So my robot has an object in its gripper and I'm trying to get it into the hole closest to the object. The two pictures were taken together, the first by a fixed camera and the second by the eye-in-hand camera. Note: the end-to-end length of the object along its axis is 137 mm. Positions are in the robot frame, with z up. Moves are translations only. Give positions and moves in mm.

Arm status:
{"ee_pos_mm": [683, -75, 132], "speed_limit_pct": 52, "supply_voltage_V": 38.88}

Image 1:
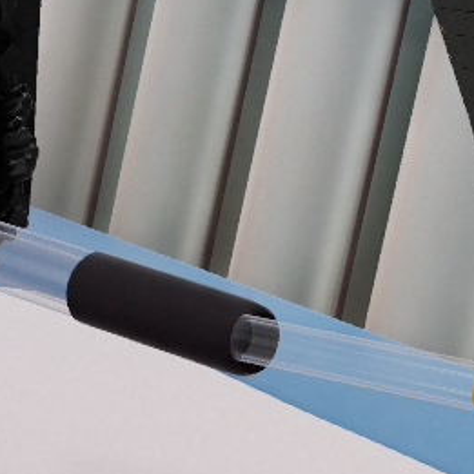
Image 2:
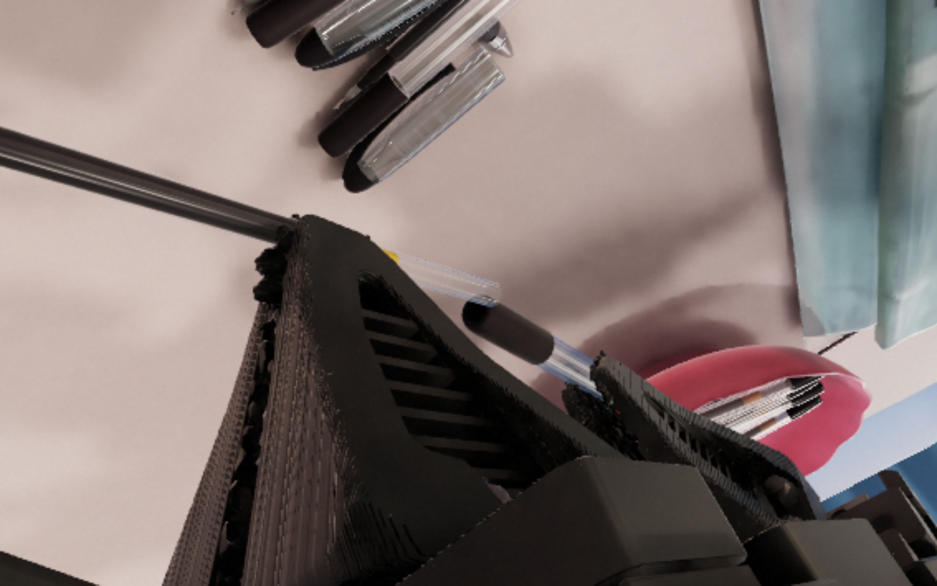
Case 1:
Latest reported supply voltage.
38.88 V
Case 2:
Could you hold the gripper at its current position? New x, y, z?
[683, -75, 132]
